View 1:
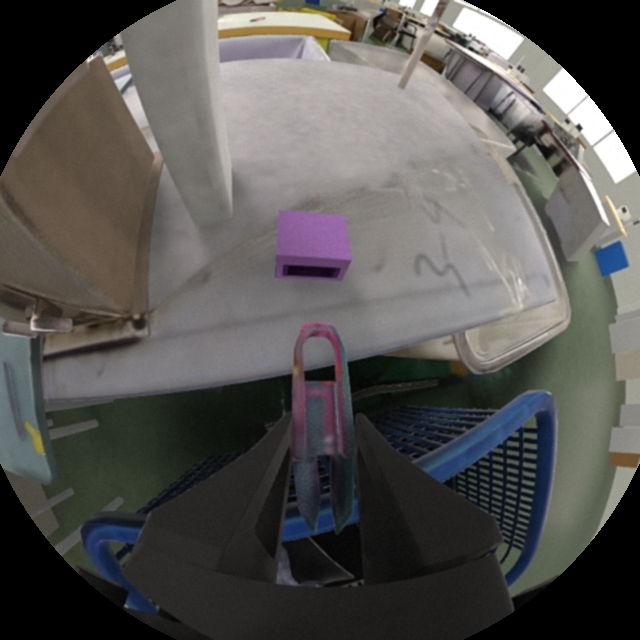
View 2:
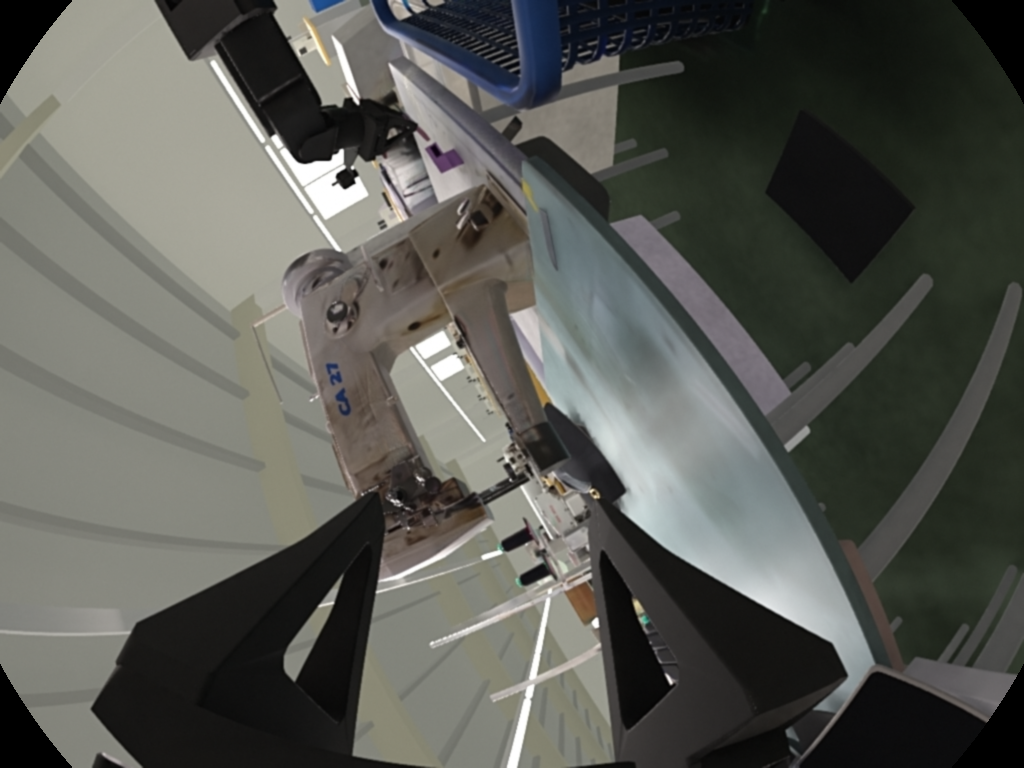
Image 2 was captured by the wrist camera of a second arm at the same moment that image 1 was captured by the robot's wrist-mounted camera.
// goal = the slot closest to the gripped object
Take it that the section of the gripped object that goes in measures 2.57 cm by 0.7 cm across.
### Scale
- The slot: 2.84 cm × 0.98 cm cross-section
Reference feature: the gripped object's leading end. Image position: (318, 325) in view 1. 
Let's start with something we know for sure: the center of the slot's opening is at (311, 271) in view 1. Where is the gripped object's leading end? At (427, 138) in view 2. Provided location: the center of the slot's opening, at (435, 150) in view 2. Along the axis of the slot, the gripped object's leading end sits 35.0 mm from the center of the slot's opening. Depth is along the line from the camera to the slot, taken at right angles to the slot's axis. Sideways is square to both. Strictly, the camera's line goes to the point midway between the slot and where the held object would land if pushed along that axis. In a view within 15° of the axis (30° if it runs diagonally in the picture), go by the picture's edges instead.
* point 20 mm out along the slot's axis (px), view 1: (312, 301)
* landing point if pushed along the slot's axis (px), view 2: (435, 150)
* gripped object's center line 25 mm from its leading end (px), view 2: (420, 131)
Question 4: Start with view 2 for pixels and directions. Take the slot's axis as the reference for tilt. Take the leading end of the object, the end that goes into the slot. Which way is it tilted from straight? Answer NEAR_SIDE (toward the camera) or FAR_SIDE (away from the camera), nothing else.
FAR_SIDE
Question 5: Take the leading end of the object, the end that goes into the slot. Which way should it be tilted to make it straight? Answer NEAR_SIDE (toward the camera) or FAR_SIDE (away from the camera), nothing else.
NEAR_SIDE
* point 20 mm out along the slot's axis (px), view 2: (431, 144)
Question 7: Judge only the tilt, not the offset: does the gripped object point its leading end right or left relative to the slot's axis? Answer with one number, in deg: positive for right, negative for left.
7
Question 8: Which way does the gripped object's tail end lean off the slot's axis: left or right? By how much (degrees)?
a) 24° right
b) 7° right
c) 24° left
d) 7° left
d
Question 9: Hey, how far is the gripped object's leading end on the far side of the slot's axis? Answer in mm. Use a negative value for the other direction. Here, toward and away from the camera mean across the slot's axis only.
2.3
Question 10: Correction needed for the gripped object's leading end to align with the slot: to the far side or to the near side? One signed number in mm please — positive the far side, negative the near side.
-2.3
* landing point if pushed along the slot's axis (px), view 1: (315, 271)
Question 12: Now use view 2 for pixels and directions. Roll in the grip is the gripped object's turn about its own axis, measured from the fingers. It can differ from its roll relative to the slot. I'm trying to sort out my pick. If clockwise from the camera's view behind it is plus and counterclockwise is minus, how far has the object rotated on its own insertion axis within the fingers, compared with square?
9°
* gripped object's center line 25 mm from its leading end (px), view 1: (320, 370)
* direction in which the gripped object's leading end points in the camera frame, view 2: [0.30, 0.00, 0.95]
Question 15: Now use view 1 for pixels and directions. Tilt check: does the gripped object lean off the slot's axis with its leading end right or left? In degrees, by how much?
1° right
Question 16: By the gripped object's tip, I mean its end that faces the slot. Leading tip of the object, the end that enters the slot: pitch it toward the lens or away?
Toward the lens
